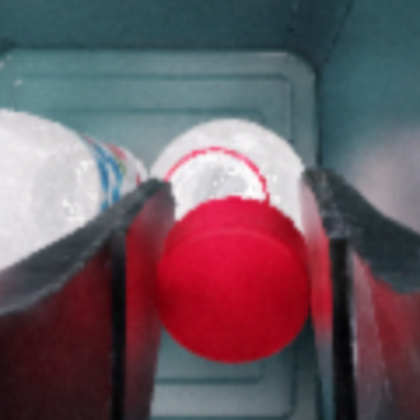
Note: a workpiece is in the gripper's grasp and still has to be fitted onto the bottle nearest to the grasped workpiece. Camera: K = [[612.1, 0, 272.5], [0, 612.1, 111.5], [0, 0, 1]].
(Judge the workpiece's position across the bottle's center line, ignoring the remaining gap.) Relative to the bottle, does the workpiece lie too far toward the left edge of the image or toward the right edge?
It lies too far toward the right edge.
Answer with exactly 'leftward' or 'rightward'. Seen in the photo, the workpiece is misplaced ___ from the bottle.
rightward
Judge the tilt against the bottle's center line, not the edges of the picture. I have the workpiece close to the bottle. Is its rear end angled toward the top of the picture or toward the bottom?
Bottom
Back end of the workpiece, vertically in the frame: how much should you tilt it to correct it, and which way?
25°, up
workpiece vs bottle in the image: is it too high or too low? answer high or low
low
